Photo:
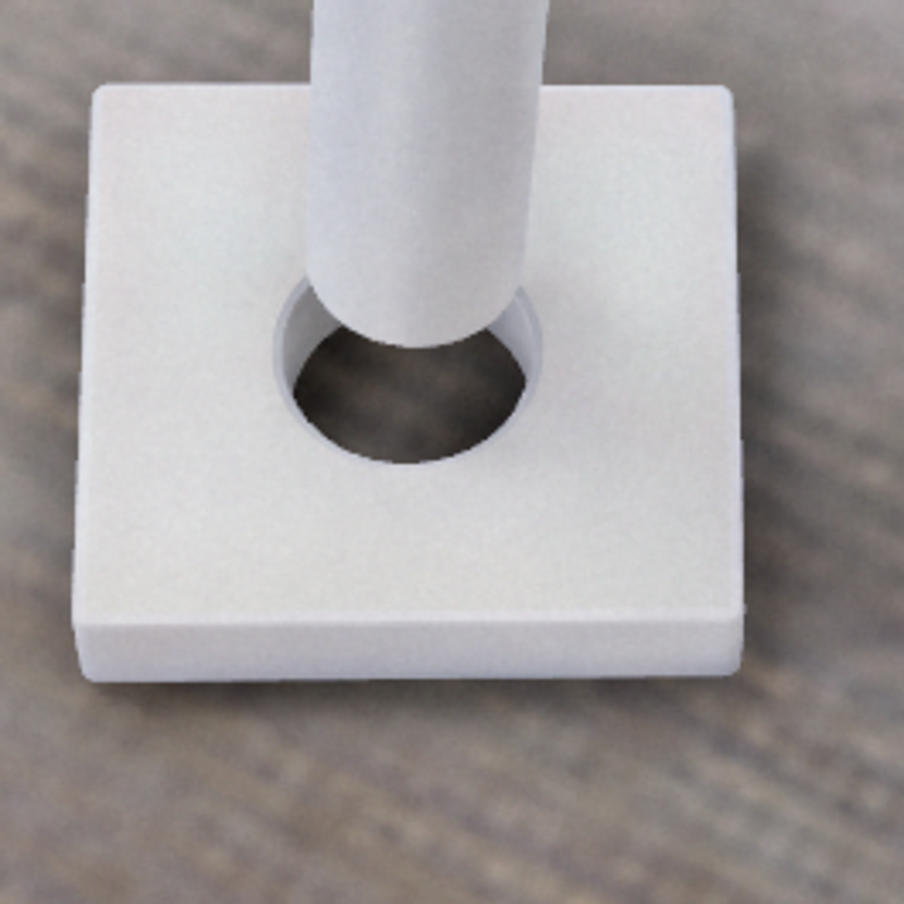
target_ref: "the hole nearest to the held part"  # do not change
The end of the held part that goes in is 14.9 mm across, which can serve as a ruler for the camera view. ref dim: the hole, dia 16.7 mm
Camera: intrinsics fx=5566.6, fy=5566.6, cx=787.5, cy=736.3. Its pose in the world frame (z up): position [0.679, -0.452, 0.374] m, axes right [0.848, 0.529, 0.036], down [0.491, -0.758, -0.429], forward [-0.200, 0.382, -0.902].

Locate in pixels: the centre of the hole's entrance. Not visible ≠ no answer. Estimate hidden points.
[407, 350]
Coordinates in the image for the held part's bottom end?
[415, 258]
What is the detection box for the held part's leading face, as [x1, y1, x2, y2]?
[306, 169, 524, 348]
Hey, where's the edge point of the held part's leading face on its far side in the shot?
[410, 169]
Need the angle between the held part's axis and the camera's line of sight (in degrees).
35°
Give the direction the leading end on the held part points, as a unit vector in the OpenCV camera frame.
[-0.08, 0.50, 0.86]
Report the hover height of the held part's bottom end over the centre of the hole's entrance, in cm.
0.91 cm
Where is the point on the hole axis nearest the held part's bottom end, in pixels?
[404, 284]
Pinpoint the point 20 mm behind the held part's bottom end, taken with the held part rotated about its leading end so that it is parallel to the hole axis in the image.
[407, 101]
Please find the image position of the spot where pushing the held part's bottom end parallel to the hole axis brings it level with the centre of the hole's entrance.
[418, 324]
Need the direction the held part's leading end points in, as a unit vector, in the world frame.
[0.01, -0.09, -1.00]
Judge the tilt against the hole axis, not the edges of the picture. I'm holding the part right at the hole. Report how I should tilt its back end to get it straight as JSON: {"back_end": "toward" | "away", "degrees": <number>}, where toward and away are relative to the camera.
{"back_end": "toward", "degrees": 4}
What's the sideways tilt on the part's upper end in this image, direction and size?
Right, 3°
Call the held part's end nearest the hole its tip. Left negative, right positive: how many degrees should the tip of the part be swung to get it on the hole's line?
3°
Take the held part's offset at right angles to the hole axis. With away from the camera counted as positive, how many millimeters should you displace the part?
-2.0 mm
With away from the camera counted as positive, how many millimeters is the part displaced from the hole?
2.0 mm
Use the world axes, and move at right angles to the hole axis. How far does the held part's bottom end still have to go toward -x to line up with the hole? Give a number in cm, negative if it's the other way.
-0.05
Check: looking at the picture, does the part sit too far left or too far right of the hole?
Too far right
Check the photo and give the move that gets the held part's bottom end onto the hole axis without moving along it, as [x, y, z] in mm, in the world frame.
[0.5, -2.1, 0.0]
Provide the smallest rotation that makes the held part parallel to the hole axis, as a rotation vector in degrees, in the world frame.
[5, 0, 0]
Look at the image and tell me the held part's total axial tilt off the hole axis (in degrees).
5°
